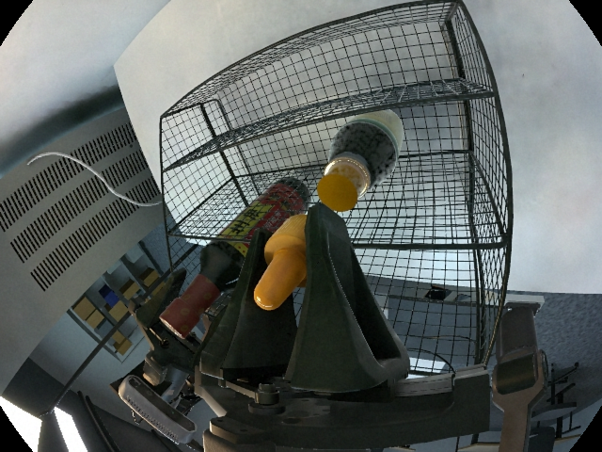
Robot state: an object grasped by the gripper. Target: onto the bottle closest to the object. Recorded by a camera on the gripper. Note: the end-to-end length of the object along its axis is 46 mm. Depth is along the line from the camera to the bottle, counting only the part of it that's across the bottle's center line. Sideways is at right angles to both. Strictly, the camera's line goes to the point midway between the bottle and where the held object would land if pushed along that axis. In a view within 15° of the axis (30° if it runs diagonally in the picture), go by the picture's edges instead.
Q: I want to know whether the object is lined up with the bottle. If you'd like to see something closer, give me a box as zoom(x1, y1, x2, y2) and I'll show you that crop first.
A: zoom(140, 130, 410, 400)
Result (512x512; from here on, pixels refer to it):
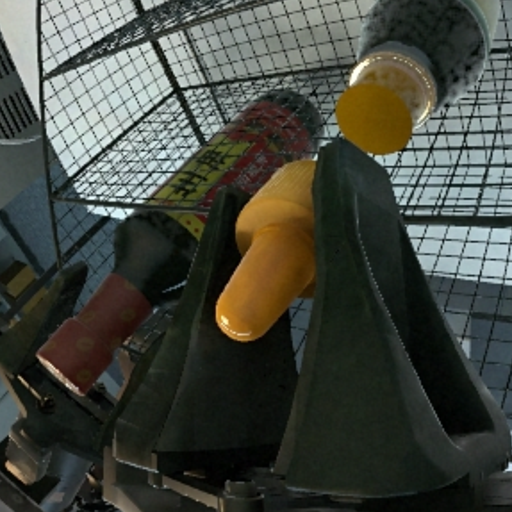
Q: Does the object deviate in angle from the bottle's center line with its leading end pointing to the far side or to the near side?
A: Far side
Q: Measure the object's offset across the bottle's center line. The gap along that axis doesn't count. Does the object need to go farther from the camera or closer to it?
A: Closer to the camera, by 10 mm.
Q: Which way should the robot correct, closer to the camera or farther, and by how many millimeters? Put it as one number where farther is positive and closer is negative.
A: -10 mm
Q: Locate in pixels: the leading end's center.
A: (318, 211)
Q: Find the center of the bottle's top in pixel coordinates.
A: (373, 120)
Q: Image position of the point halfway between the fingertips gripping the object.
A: (295, 179)
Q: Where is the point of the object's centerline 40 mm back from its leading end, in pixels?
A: (246, 309)
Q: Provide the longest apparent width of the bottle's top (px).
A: 82 px
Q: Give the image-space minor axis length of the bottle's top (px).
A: 66 px
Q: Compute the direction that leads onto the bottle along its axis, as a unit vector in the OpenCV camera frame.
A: [0.44, -0.58, 0.69]
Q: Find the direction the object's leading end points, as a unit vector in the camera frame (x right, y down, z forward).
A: [0.39, -0.46, 0.80]
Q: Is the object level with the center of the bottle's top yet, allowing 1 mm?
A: No
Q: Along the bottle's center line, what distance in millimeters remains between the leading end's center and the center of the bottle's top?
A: 34 mm
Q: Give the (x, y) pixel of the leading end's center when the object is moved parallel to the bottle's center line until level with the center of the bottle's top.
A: (362, 144)
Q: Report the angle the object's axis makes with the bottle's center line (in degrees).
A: 10°
